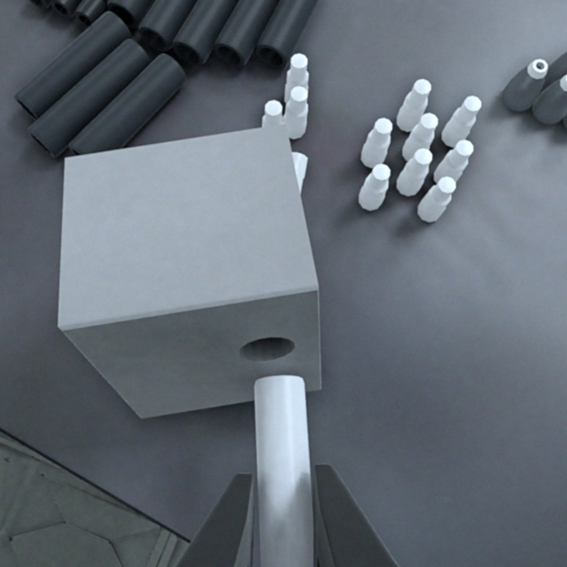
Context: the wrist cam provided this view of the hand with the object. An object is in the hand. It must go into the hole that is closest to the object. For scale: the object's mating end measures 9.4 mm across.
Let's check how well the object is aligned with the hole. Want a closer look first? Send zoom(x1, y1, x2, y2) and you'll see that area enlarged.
zoom(100, 240, 410, 550)
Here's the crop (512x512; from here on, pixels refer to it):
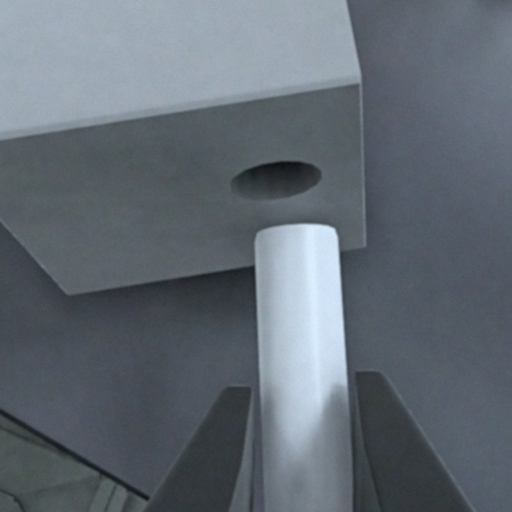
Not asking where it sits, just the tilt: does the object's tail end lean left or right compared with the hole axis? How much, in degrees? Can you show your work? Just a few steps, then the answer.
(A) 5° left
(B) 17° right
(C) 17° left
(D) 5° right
Leading end at (296, 232)
20 mm back along its center line: (305, 415)
If it were straight, that would be at (322, 410)
The difference has a component of 18.2 px left
At about 9.39 px/mm, that's 18.2 / 9.39 = 1.9 mm
Its tail end leans asin(1.9 / 20) = 5° that way, so its leading end points right
Answer: A
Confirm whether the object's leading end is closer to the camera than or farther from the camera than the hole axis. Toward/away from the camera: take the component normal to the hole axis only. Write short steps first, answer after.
Leading end at (296, 232), hole at (275, 181)
Gap along the axis ≈ 2.6 mm
Pushed straight in, it lands at (292, 211)
Its miss has a component of 32.0 px farther from the camera
Scale that way ≈ 3.45 px/mm
Offset = 32.0 / 3.45 = 9.3 mm
Answer: farther
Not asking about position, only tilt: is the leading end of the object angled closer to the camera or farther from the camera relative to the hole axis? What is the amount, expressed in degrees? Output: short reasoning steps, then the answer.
If it were straight, the object would be seen about 69° from end-on
It's seen about 79° from end-on
Its tail end leans 79 - 69 = 10° farther from the camera, so its leading end points closer to the camera
Answer: closer, 10°
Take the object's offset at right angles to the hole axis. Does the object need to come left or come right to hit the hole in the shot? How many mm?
Left, 1.4 mm
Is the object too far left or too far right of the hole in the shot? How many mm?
Right, 1.4 mm
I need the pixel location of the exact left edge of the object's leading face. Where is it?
(254, 234)
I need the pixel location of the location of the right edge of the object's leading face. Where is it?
(337, 230)
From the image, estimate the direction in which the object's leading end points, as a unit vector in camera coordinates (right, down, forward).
[-0.05, -0.94, 0.35]
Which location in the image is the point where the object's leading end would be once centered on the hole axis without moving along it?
(279, 203)
